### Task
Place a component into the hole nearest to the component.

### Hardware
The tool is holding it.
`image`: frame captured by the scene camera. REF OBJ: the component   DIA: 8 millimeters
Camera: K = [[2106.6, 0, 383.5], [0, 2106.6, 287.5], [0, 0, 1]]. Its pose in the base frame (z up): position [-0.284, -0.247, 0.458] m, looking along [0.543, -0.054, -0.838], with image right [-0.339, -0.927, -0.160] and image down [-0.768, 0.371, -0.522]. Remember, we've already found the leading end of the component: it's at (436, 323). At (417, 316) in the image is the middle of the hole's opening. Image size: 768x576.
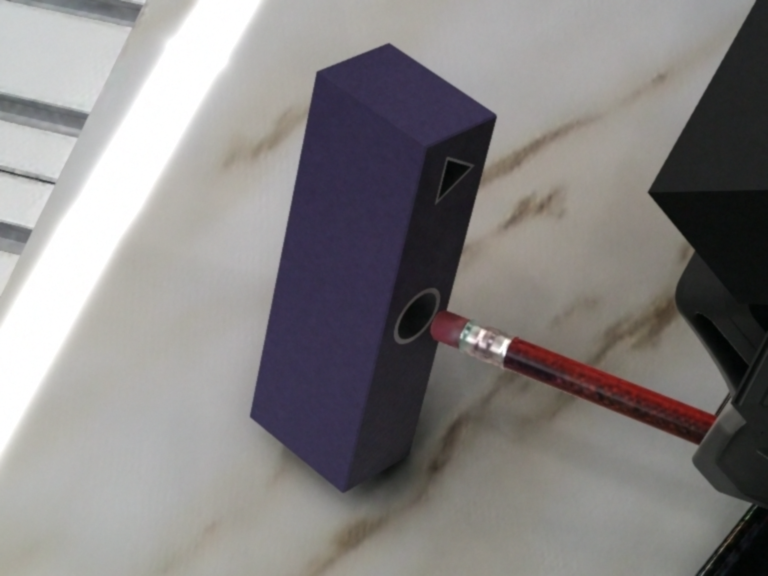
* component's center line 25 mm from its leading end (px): (533, 361)
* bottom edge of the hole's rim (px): (400, 338)
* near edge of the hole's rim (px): (407, 308)
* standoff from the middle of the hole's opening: 4 mm
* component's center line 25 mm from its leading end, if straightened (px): (517, 383)
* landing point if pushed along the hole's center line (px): (424, 314)
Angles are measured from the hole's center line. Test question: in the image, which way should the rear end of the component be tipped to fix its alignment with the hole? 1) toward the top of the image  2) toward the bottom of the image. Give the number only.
2
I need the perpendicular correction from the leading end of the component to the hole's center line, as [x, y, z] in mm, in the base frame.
[-0.9, 1.9, 2.0]
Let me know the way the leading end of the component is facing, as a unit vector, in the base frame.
[0.76, 0.65, -0.01]
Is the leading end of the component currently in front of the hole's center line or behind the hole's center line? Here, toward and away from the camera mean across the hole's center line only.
behind
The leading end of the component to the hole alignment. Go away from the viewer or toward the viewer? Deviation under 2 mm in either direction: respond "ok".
toward
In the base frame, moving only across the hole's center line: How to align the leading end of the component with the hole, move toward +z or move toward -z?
+z
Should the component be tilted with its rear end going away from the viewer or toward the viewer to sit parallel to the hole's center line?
toward
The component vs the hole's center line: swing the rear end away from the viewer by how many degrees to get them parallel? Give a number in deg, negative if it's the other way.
-4
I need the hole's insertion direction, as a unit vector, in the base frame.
[0.90, 0.44, 0.00]
